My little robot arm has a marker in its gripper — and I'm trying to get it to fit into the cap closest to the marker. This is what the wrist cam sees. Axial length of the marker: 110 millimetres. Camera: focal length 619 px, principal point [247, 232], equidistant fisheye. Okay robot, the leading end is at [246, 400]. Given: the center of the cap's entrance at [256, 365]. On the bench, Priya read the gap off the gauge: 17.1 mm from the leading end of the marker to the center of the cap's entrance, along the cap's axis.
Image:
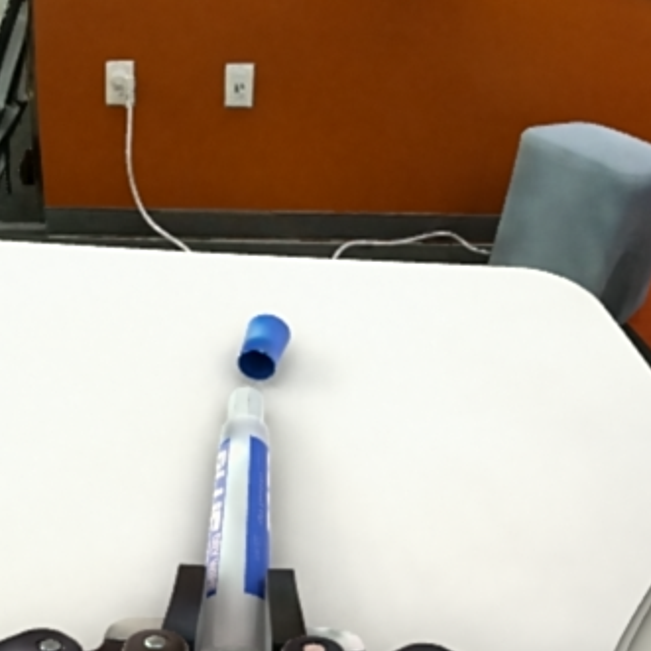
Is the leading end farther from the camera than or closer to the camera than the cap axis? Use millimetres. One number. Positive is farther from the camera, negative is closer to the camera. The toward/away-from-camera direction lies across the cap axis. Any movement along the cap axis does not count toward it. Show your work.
Leading end at [246, 400], cap at [256, 365]
Gap along the axis ≈ 17.1 mm
Pushed straight in, it lands at [256, 372]
Its miss has a component of 7.2 px farther from the camera
Scale that way ≈ 1.95 px/mm
Offset = 7.2 / 1.95 = 3.7 mm
Final answer: +3.7

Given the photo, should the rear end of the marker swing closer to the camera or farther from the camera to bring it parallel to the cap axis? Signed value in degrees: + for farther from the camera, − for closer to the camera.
+7

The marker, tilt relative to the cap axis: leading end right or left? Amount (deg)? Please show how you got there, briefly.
Leading end at [246, 400]
50 mm back along its center line: [241, 494]
If it were straight, that would be at [208, 498]
The difference has a component of 28.7 px right
At about 3.22 px/mm, that's 28.7 / 3.22 = 8.9 mm
Its rear end leans asin(8.9 / 50) = 10° that way, so its leading end points left
Final answer: 10 degrees left
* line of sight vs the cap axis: 39 degrees
